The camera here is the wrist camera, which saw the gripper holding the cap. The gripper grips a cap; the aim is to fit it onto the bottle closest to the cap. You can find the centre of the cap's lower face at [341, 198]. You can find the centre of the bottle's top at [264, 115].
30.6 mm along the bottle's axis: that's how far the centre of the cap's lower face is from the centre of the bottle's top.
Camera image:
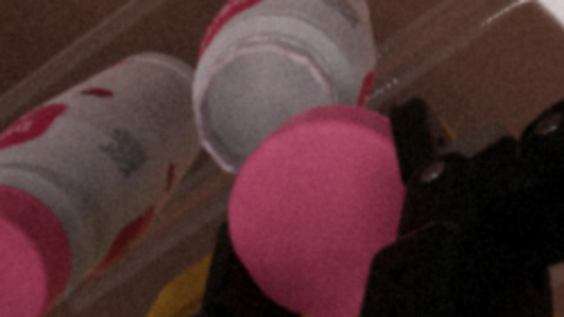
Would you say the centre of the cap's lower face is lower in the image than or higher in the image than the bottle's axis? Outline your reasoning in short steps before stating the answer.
Leading end at [341, 198], bottle at [264, 115]
Gap along the axis ≈ 30.6 mm
Pushed straight on, it lands at [343, 159]
Its miss has a component of 45.0 px toward the bottom of the picture
Scale that way ≈ 4.05 px/mm
Offset = 45.0 / 4.05 = 11.1 mm
Final answer: lower

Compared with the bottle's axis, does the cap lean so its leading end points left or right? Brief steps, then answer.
Leading end at [341, 198]
10 mm back along its center line: [335, 210]
If it were straight, that would be at [340, 213]
The difference has a component of 5.6 px left
At about 5.1 px/mm, that's 5.6 / 5.1 = 1.1 mm
Its rear end leans asin(1.1 / 10) = 6° that way, so its leading end points right
Final answer: right

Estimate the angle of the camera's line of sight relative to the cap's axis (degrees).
16

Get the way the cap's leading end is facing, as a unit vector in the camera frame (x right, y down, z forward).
[0.10, -0.18, 0.98]
